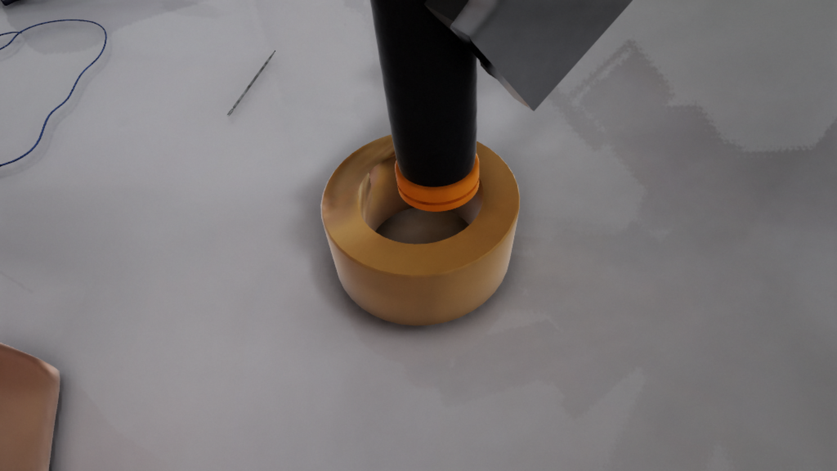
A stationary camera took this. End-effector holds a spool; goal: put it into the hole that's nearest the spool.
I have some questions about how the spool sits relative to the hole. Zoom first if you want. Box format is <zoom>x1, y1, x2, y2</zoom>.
<zoom>260, 0, 640, 380</zoom>
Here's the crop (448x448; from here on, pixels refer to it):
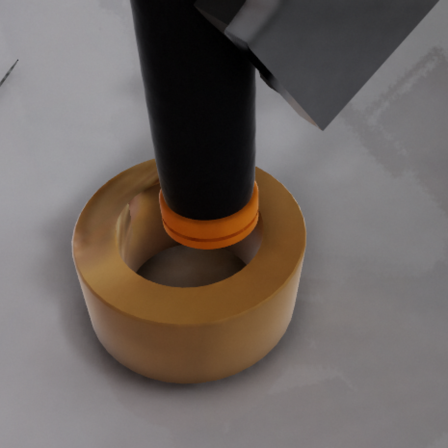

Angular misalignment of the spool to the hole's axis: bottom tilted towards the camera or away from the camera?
Towards

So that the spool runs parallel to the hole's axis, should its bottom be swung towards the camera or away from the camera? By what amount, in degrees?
Away, 3.9 degrees

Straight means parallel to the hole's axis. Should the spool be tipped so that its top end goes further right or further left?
right

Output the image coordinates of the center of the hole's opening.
(189, 228)

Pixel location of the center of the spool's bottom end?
(210, 217)

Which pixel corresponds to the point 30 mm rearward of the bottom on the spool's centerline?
(197, 63)

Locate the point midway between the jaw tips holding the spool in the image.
(206, 18)

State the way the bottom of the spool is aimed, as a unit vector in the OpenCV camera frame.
[0.09, 0.67, 0.73]

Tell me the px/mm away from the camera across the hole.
3.9

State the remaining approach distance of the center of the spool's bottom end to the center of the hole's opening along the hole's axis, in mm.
2.7 mm

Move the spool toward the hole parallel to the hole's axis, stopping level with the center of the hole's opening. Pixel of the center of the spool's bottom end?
(210, 227)

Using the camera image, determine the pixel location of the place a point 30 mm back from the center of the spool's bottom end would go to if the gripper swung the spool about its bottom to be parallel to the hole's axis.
(211, 70)
